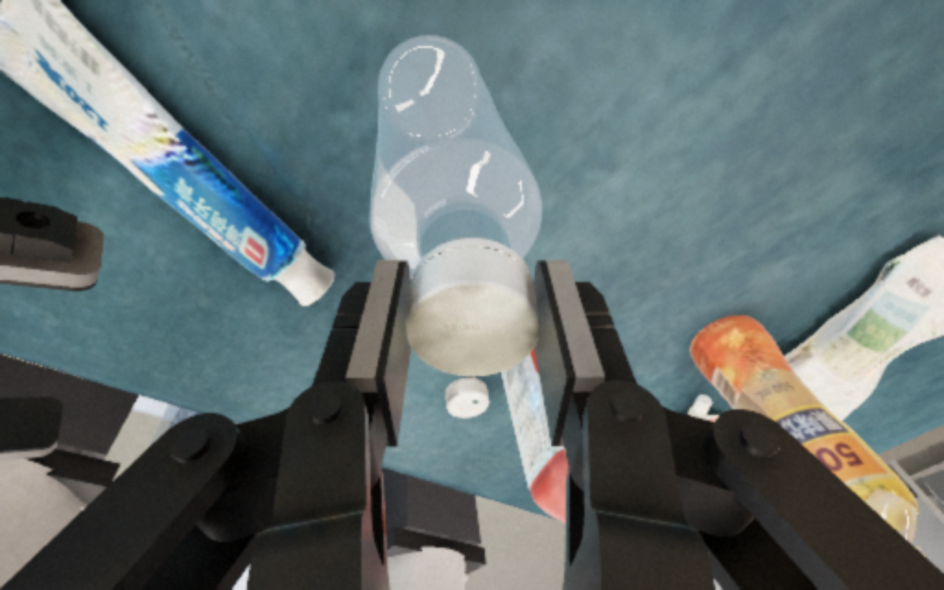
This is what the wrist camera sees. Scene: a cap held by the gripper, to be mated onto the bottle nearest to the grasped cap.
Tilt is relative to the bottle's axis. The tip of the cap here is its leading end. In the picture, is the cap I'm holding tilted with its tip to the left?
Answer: No
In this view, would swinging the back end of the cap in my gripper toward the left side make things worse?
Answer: Yes
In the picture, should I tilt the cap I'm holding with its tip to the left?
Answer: Yes
